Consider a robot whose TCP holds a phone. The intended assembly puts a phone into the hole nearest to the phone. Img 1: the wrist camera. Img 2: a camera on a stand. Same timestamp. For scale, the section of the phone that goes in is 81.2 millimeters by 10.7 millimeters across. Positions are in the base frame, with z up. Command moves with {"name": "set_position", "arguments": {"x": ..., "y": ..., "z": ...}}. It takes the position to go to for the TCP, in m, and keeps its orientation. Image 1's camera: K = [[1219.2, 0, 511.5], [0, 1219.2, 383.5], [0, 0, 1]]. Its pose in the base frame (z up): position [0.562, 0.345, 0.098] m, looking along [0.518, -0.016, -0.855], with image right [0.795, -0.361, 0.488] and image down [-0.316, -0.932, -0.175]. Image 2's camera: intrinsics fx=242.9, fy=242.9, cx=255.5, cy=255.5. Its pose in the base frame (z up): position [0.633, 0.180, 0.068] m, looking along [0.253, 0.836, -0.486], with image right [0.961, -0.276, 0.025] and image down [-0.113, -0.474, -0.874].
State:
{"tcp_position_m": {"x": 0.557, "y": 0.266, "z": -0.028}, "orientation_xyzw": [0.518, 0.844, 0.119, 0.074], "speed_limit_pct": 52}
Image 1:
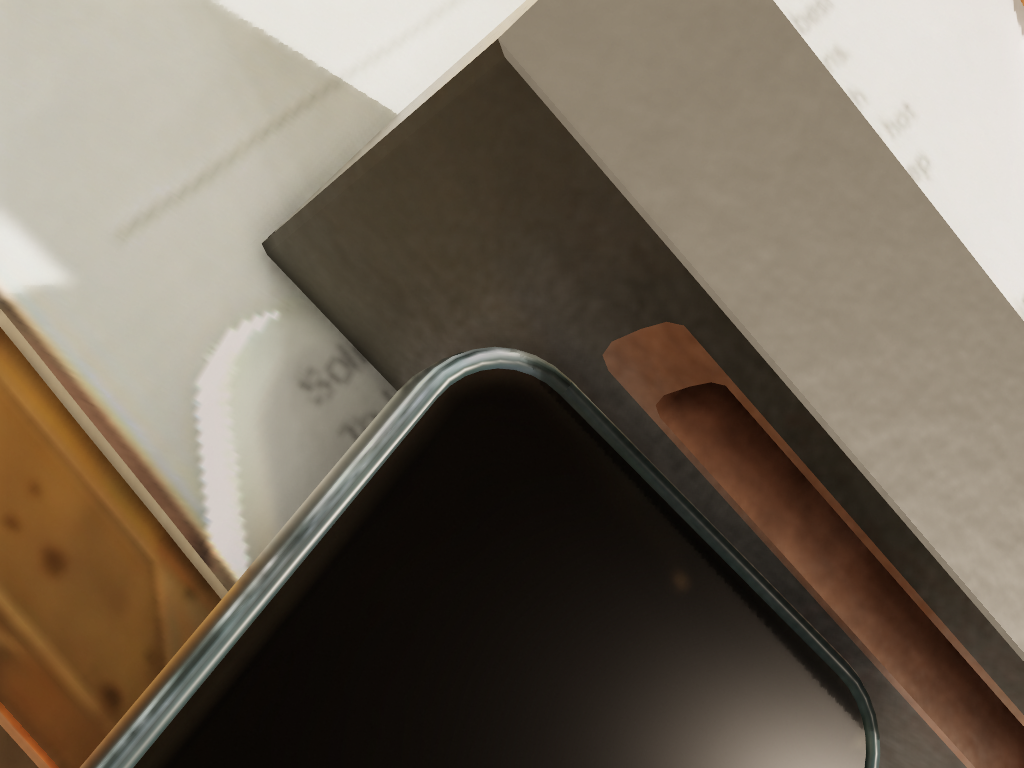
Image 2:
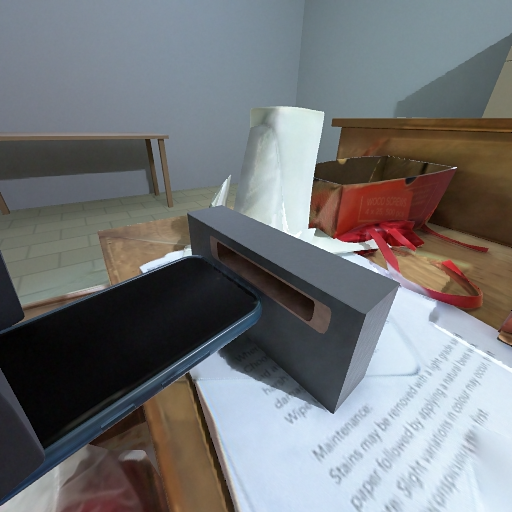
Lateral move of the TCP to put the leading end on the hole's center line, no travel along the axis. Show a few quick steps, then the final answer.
Now at {"x": 0.557, "y": 0.266, "z": -0.028}
Move by {"x": 0.010, "y": -0.022, "z": 0.013}
x: 0.557 + 0.010 = 0.567
y: 0.266 - 0.022 = 0.244
z: -0.028 + 0.013 = -0.015
=> {"name": "set_position", "arguments": {"x": 0.567, "y": 0.244, "z": -0.015}}
